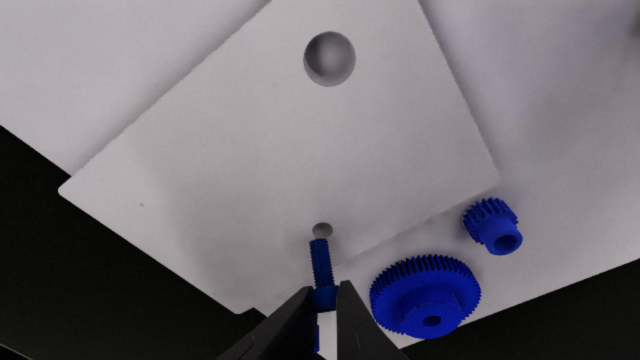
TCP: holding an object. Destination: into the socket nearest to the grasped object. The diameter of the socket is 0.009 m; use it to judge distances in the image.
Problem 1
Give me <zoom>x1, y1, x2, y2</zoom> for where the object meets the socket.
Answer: <zoom>250, 210, 360, 320</zoom>
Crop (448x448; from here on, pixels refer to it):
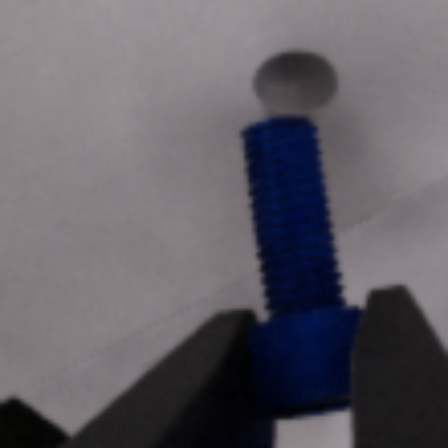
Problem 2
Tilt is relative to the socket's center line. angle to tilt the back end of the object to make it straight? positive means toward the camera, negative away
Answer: +27°
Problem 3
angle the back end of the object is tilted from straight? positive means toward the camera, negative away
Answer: -27°
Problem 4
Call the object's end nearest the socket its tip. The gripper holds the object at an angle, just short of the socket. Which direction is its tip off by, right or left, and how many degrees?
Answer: Left, 7 degrees
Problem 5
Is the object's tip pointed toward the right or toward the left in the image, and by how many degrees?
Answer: Toward the left, 7°
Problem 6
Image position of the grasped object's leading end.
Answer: (278, 128)
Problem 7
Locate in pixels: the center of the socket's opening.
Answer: (295, 84)
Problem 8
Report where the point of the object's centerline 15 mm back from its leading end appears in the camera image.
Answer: (301, 270)
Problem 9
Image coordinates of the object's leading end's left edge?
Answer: (240, 134)
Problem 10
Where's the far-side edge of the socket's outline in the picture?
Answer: (296, 115)
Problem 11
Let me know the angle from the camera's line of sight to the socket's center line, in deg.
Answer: 42
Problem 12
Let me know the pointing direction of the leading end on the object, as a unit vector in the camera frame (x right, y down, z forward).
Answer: [-0.15, -0.86, 0.49]
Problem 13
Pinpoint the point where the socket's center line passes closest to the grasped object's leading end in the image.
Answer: (297, 126)
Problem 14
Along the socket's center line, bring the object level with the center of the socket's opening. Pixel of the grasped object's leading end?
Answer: (277, 86)
